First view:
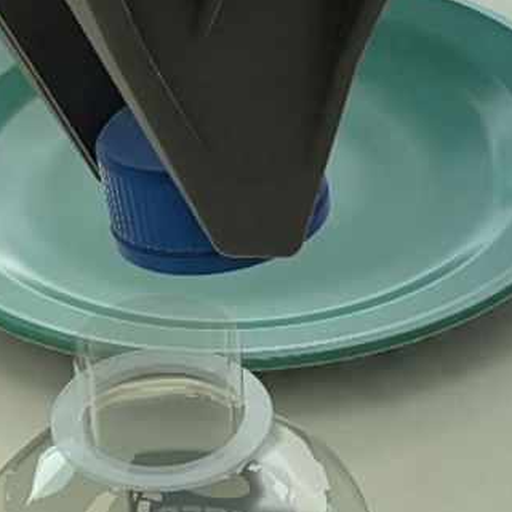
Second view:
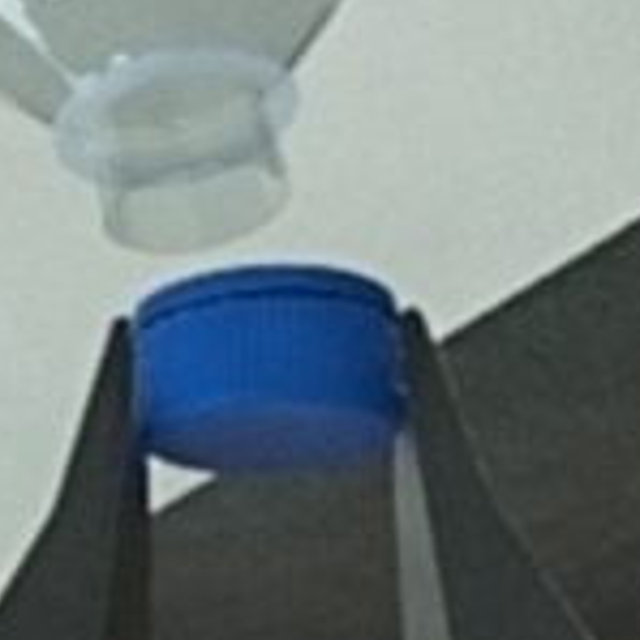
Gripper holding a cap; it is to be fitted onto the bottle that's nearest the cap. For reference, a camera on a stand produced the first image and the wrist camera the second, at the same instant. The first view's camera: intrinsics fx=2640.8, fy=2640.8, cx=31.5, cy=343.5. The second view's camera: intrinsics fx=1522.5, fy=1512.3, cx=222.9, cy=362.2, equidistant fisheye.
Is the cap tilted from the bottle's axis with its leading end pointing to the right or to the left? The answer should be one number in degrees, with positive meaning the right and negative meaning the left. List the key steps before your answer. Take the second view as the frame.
Leading end at (264, 313)
10 mm back along its center line: (269, 397)
If it were straight, that would be at (284, 394)
The difference has a component of 15.1 px to the left
At about 9.07 px/mm, that's 15.1 / 9.07 = 1.7 mm
Its tail end leans asin(1.7 / 10) = 10° that way, so its leading end points to the right
Answer: 10
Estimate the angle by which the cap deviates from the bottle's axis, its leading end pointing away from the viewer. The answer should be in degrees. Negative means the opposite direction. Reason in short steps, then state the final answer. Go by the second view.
If it were straight, the cap would be seen about 66° from end-on
It's seen about 69° from end-on
Its tail end leans 69 - 66 = 3° away from the viewer, so its leading end points toward the viewer
Answer: -3
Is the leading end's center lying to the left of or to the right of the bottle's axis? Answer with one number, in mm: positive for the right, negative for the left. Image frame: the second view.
4.6
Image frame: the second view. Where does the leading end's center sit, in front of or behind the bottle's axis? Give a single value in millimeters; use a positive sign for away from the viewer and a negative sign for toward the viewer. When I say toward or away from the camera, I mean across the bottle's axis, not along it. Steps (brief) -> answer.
The second view: leading end at (264, 313), bottle at (197, 208)
The first view: leading end at (221, 220), bottle at (157, 345)
Let g be the gap along the axis, d the offset away from the second view's camera, and s the offset to the right in the second view
s ≈ 4.6 mm
In the second view it looks 13.4 mm out along the axis: 0.88 g + 0.47 d - 0.01 s = 13.4
In the first view it looks 9.9 mm across the axis (right is positive): -0.84 d + 0.54 s = 9.9
Solving: g = 20.0 mm, d = -8.8 mm
Answer: -8.8
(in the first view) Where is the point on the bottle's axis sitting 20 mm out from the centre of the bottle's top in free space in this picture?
(149, 228)
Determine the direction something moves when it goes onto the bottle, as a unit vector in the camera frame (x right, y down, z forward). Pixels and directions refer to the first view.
[0.08, 0.80, 0.60]
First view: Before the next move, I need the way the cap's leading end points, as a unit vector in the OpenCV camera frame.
[0.21, 0.85, 0.49]
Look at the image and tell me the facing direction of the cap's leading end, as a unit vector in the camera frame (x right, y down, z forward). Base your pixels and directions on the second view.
[-0.05, -0.94, 0.33]
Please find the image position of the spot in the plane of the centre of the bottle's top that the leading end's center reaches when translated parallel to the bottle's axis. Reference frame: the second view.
(226, 165)
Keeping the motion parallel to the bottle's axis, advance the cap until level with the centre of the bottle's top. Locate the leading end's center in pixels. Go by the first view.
(226, 337)
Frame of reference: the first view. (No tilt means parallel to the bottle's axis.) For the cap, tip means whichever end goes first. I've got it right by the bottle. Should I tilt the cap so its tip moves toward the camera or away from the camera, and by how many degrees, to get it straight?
Tip away from the camera, 7°
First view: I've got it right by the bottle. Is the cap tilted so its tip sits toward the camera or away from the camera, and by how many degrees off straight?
Tip toward the camera, 7°
